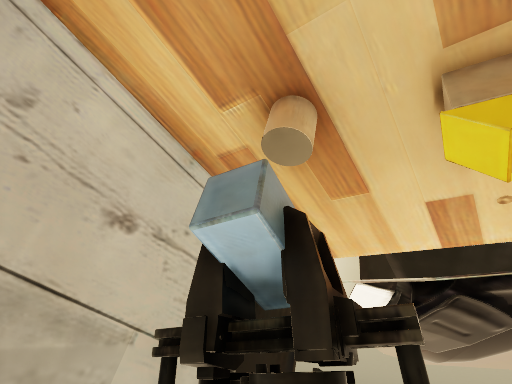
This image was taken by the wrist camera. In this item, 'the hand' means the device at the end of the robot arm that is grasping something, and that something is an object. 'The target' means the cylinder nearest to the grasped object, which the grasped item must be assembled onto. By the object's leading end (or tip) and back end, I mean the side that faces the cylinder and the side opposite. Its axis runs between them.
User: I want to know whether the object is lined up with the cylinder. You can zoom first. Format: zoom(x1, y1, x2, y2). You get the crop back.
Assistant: zoom(160, 70, 370, 280)
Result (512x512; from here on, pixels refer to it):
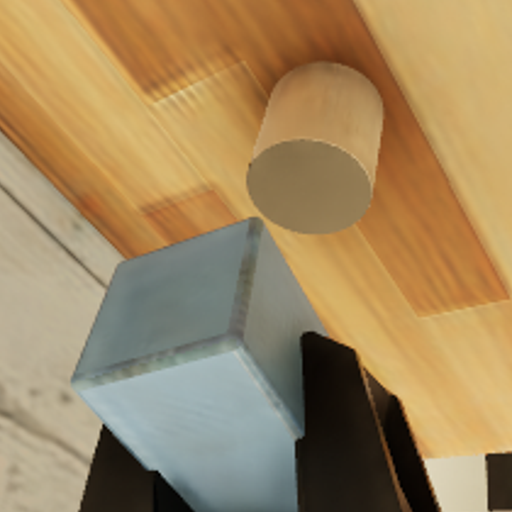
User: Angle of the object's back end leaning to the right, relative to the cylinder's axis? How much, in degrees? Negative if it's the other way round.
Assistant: 3
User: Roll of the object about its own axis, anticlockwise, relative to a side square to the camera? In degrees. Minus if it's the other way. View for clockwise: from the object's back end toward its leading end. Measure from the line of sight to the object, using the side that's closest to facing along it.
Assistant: 32
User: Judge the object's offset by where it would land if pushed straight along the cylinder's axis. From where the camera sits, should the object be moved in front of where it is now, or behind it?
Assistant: in front
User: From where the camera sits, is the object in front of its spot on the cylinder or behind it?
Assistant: behind
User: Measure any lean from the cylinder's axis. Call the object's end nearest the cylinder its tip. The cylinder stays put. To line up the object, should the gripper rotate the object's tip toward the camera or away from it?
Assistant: Rotate the tip 9° toward the camera.
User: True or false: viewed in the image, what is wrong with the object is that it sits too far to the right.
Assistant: False
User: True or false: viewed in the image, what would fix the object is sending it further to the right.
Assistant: True
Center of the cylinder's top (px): [307, 190]
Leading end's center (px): [264, 357]
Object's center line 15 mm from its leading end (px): [255, 420]
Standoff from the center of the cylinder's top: 44.9 mm
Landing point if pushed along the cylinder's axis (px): [302, 195]
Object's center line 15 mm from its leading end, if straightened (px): [248, 427]
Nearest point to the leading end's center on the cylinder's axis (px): [271, 353]
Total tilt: 10°
